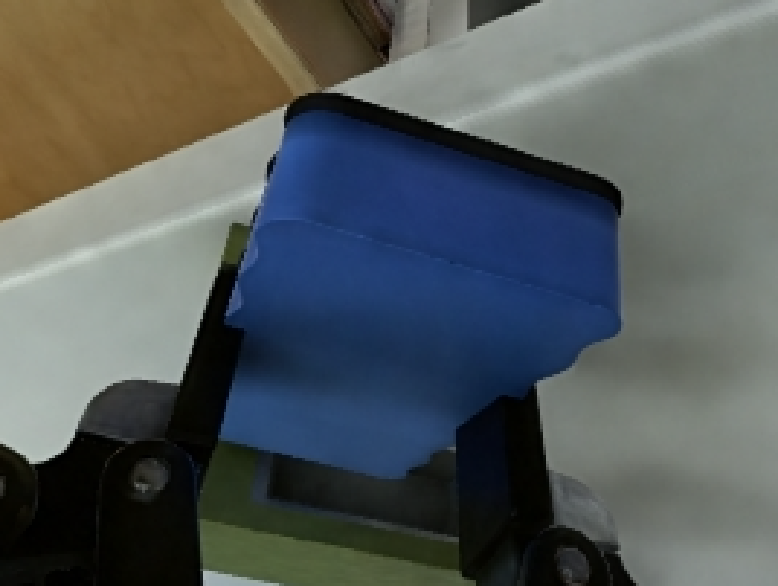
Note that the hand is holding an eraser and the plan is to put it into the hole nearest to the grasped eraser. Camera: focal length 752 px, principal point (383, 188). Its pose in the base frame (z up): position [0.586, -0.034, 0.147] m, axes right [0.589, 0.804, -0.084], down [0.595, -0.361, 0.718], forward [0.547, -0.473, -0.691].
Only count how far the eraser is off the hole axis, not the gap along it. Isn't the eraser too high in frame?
Yes
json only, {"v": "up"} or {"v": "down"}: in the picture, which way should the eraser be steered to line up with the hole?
{"v": "down"}
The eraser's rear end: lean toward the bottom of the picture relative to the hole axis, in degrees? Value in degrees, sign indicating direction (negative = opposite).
9
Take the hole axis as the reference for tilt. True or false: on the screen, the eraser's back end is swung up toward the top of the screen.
False
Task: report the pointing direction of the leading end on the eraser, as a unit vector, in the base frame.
[0.58, -0.80, -0.16]
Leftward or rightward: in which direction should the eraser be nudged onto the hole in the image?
Rightward
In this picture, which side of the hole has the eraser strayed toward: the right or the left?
It has strayed toward the left.
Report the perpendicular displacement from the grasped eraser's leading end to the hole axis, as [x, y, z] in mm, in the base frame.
[16.9, 12.6, 7.9]
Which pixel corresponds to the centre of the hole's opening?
(375, 475)
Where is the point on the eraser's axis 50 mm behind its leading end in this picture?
(358, 344)
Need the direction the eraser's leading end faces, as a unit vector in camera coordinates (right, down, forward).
[-0.29, 0.52, 0.81]
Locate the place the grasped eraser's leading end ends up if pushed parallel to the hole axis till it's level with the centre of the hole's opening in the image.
(299, 428)
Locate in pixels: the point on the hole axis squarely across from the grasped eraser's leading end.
(384, 463)
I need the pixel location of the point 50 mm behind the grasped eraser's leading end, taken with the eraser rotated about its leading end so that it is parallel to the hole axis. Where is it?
(360, 307)
